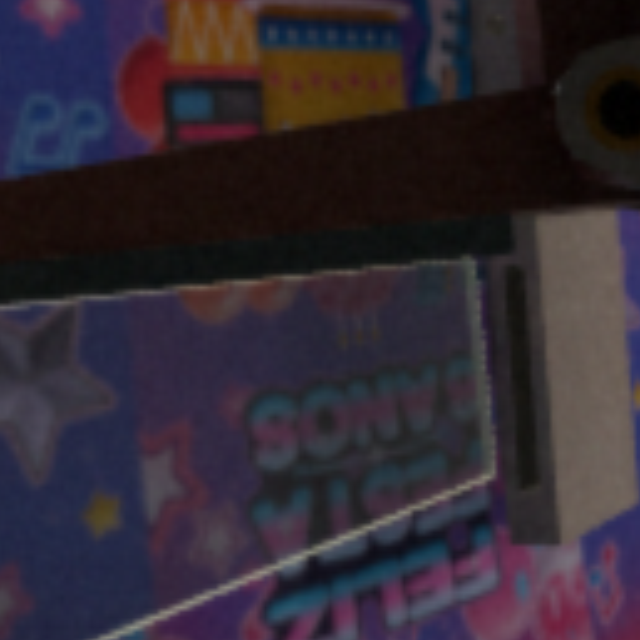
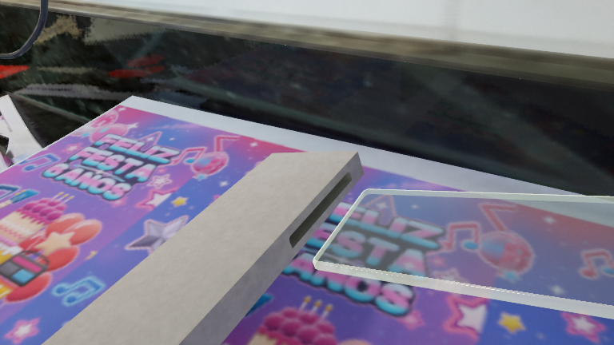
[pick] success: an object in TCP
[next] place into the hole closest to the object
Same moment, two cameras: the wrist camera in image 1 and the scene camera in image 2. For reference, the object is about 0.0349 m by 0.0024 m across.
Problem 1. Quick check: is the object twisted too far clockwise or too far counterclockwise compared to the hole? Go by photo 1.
counterclockwise
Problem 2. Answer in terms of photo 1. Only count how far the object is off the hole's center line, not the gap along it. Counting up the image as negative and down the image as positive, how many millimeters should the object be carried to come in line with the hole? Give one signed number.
+3.6 mm
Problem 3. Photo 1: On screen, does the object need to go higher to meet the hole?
No
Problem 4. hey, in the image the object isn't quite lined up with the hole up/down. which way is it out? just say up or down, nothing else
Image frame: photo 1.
up
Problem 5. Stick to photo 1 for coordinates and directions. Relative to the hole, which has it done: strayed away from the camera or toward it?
away
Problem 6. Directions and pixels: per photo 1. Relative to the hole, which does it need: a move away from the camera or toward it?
toward
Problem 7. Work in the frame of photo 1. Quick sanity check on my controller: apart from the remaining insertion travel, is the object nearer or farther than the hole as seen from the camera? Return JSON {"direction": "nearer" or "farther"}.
{"direction": "farther"}
